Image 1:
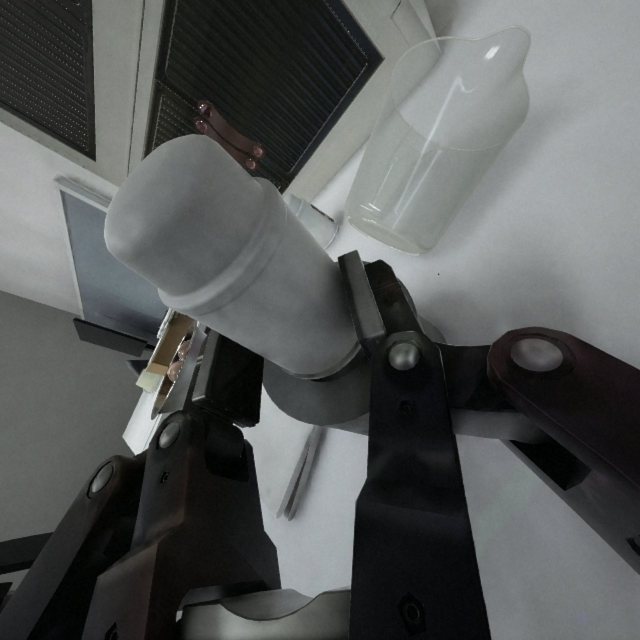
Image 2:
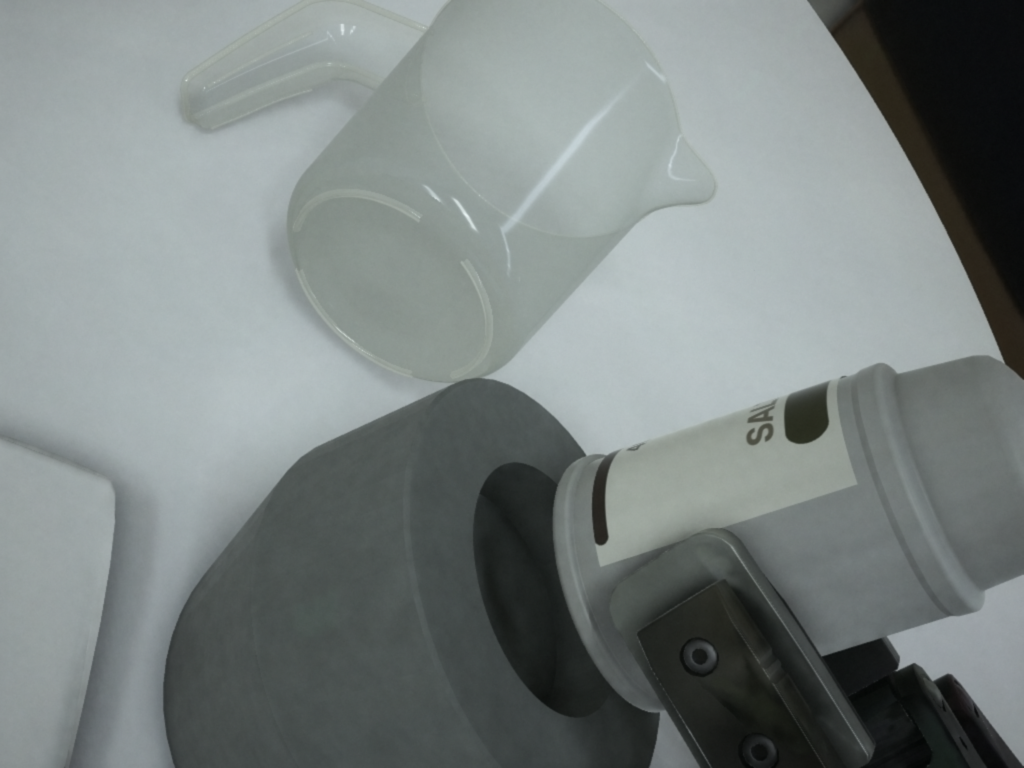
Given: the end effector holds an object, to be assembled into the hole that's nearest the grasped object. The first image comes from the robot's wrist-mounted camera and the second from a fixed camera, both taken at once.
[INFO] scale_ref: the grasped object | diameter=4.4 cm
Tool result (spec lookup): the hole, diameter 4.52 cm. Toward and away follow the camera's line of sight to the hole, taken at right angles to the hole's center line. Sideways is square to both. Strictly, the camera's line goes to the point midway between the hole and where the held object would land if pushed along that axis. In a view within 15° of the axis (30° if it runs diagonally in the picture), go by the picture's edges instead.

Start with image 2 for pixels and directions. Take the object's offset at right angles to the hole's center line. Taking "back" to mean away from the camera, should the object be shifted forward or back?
forward
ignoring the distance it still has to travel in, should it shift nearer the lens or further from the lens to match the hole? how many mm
nearer the lens, 1.8 mm
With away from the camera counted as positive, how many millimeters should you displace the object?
-1.8 mm
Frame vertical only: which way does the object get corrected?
Toward the top
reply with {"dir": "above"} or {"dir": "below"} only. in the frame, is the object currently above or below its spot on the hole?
{"dir": "below"}
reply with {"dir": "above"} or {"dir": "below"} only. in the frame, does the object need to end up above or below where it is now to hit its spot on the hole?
{"dir": "above"}
